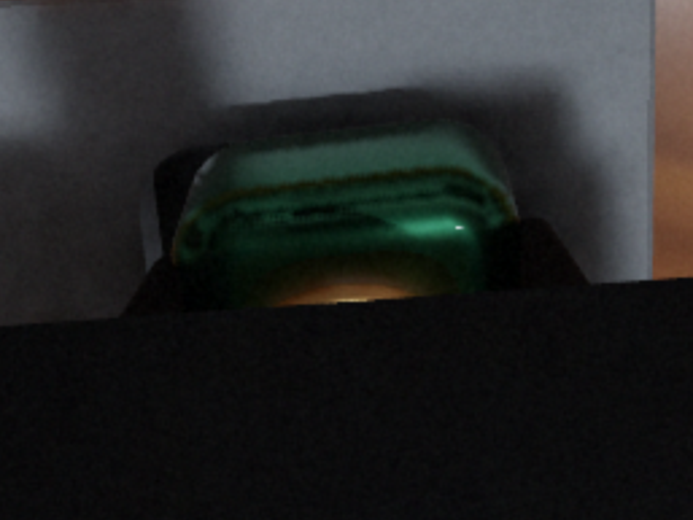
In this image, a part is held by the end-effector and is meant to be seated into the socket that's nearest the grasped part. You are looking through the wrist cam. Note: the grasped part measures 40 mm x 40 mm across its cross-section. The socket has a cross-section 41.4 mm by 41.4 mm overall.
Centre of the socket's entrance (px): (308, 288)
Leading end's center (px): (360, 268)
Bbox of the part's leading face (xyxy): [184, 108, 523, 417]
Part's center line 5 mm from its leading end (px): (360, 284)
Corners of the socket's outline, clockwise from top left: (130, 149), (459, 131), (471, 416), (168, 435)
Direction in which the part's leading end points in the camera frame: [-0.07, -0.37, 0.93]
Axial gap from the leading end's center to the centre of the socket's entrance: 2.3 mm
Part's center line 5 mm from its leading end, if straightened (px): (360, 284)
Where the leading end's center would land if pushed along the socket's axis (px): (361, 261)
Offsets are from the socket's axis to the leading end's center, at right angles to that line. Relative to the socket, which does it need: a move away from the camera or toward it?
away
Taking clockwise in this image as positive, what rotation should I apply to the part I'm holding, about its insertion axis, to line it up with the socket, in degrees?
+3.6°
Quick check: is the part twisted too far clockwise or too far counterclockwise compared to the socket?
counterclockwise
